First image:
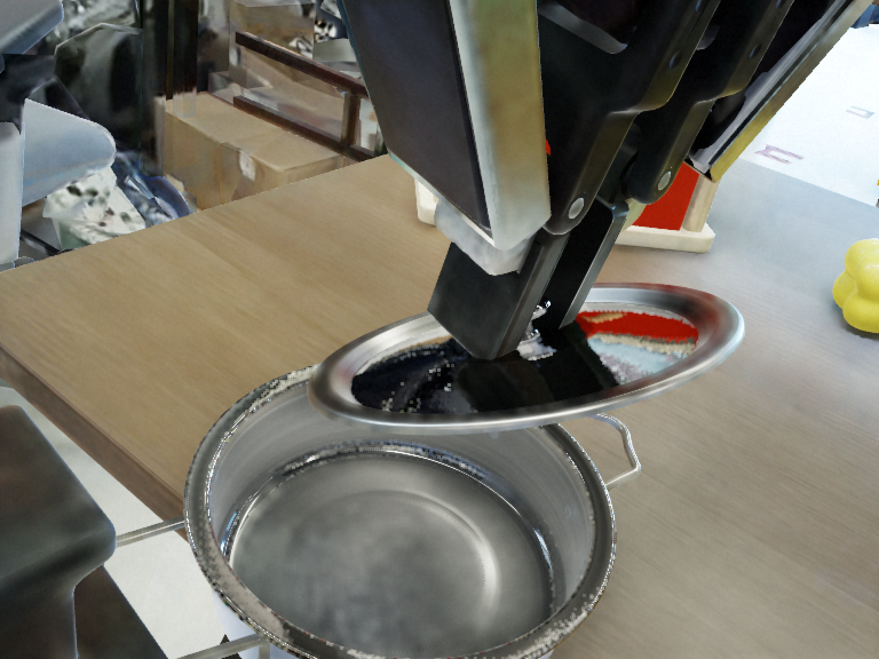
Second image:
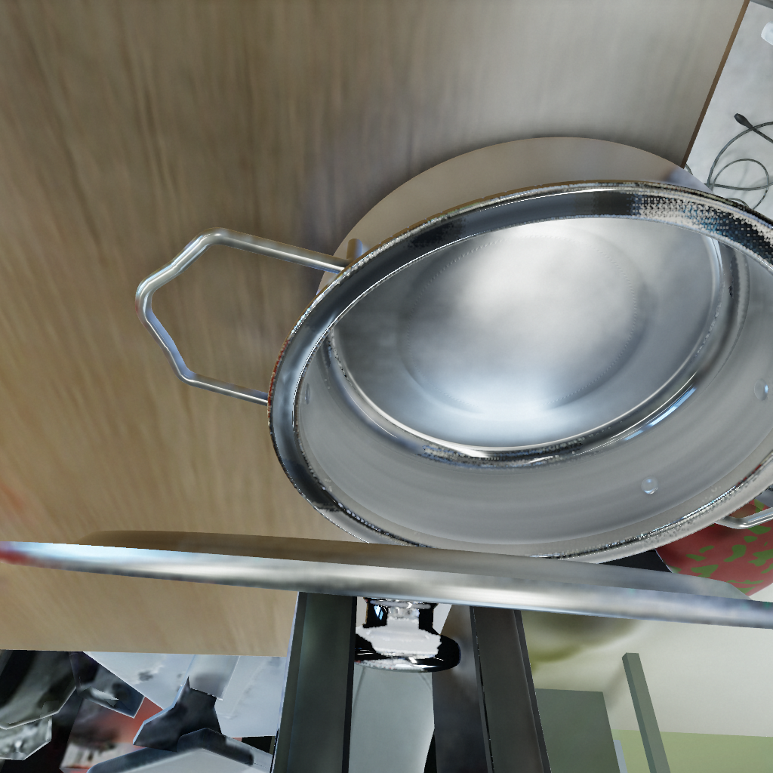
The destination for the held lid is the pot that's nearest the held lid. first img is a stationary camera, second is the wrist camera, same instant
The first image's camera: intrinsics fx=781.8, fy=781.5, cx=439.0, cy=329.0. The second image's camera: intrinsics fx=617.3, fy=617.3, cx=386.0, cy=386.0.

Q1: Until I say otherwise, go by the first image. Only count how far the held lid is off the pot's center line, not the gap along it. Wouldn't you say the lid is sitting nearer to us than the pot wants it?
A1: No

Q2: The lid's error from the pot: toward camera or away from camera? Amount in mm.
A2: Away from camera, 19.2 mm.

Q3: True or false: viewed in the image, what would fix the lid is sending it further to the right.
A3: False

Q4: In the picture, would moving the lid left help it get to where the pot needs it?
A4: Yes

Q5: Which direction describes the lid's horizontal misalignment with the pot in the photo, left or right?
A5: Right

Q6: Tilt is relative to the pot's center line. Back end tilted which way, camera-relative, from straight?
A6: Away from the camera.

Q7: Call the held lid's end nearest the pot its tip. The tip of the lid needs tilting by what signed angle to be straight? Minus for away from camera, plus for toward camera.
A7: -16°

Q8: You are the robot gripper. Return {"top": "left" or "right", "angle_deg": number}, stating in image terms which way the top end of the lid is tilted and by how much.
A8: {"top": "left", "angle_deg": 22}

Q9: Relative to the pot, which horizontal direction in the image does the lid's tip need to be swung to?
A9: Left

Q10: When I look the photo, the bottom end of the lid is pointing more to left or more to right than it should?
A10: right
